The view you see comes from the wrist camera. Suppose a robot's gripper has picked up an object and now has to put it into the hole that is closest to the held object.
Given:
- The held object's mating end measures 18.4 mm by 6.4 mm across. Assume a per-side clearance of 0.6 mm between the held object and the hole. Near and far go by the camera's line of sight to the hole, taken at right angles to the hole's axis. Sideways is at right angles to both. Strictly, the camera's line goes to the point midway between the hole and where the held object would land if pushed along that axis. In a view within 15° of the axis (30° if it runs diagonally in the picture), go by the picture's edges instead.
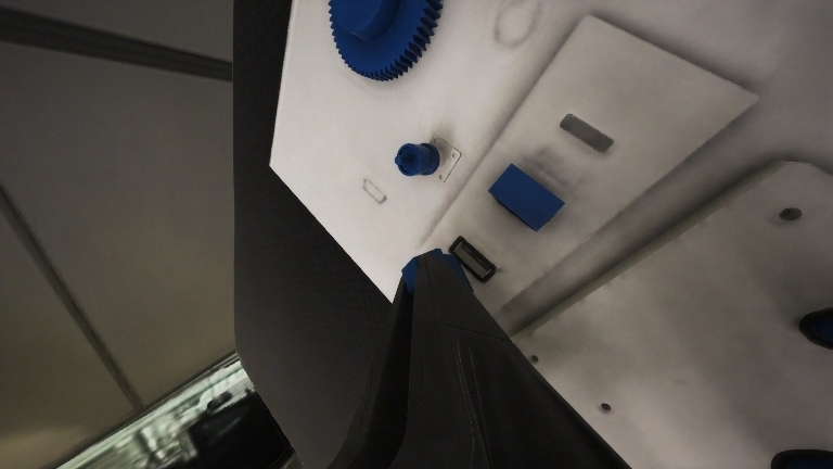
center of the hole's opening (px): (471, 260)
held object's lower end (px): (459, 276)
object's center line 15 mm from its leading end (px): (434, 275)
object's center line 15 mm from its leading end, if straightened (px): (443, 292)
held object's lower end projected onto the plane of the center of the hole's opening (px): (473, 263)
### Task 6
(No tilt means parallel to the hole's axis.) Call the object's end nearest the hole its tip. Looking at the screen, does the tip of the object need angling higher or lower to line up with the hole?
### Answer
Higher
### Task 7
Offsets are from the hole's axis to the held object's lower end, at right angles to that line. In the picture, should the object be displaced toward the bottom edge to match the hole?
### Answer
No
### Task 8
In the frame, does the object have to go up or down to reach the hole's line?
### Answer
It has to go up in the frame.
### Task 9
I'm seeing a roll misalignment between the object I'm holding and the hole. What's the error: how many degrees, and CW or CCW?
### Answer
6° CW
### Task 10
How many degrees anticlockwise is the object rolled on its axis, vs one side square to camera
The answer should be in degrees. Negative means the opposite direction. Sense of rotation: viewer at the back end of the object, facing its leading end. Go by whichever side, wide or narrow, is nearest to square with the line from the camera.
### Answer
+32
